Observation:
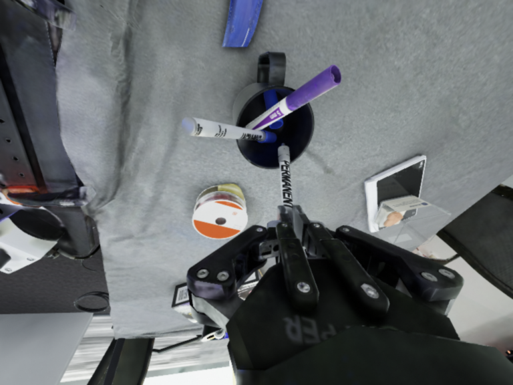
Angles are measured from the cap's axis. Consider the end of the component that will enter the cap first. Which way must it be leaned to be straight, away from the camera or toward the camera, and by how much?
Toward the camera, 10°
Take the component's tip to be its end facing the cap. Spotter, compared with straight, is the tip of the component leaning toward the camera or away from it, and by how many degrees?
Away from the camera, 10°
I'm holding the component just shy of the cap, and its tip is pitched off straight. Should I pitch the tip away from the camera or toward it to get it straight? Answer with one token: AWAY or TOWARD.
TOWARD
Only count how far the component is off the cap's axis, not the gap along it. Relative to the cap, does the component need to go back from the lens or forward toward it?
Forward toward the lens, 3.2 mm.
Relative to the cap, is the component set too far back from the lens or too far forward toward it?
Too far back from the lens, 3.2 mm.
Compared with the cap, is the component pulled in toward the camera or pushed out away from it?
Pushed out
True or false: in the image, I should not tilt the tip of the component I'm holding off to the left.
False
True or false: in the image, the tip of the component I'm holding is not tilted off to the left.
True
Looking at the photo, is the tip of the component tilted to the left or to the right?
To the right.
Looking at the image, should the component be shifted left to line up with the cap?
Yes
